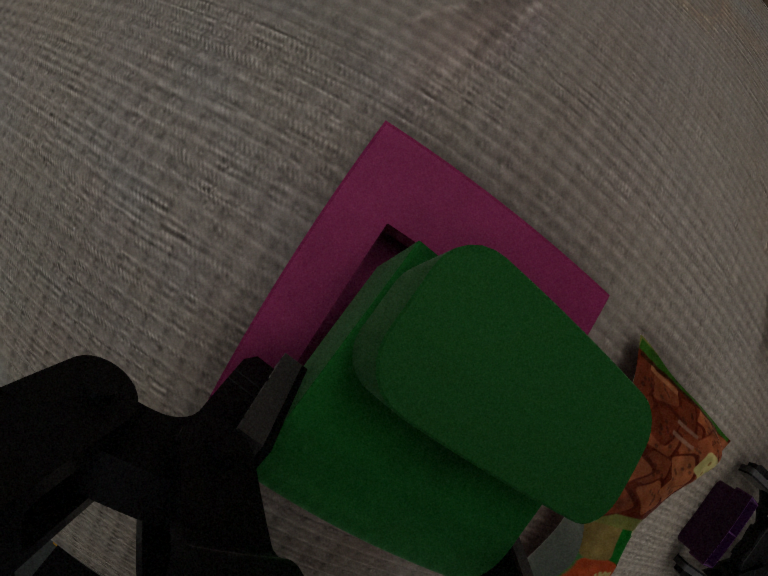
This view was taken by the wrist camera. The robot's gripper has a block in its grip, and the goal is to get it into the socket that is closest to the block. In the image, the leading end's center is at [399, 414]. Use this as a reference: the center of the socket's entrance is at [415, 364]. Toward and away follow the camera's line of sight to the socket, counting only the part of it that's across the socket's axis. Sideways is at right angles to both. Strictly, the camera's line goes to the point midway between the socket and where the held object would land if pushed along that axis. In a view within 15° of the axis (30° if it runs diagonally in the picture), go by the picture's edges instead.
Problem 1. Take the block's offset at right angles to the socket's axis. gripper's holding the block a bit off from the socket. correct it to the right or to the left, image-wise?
to the right
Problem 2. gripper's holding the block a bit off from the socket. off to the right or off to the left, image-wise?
to the left
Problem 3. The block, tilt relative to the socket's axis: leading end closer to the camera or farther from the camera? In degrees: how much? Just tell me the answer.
7° farther
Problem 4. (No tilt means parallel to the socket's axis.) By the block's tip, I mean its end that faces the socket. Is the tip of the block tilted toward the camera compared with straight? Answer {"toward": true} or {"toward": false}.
{"toward": false}
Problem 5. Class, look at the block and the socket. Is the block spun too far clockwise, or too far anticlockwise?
clockwise
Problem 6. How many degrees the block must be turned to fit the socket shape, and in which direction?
5° counterclockwise
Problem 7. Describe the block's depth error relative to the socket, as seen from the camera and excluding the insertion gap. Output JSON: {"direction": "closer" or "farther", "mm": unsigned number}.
{"direction": "farther", "mm": 7.4}
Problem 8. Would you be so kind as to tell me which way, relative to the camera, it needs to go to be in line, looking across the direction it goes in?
Toward the camera
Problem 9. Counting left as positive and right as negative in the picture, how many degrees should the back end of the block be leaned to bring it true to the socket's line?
11°
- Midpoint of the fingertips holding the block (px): [380, 458]
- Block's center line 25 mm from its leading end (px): [429, 438]
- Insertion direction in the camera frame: [-0.11, -0.10, 0.99]
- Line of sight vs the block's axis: 21°
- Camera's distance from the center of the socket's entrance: 12.3 cm
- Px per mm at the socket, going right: 3.1
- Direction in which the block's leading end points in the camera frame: [-0.24, 0.09, 0.97]
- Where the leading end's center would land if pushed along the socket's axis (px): [394, 398]
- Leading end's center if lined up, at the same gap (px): [424, 377]
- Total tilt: 13°
